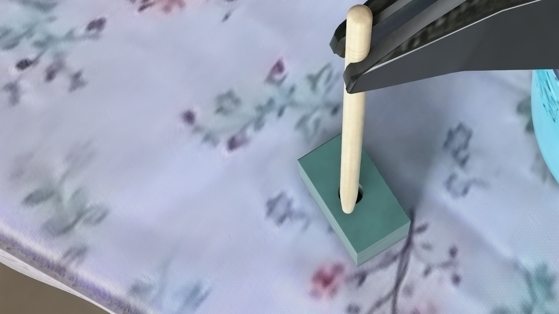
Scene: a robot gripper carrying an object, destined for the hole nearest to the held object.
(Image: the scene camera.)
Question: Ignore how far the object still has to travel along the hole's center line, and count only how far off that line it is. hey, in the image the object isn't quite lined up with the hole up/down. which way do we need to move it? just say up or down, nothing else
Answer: up
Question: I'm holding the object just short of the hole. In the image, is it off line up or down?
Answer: down
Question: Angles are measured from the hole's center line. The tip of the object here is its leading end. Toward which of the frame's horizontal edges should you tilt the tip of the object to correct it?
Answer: Toward the top edge
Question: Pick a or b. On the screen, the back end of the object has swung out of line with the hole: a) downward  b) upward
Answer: b
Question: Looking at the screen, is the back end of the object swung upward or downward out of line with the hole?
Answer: upward
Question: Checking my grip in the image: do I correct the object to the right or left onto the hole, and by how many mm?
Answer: Right, 0.9 mm
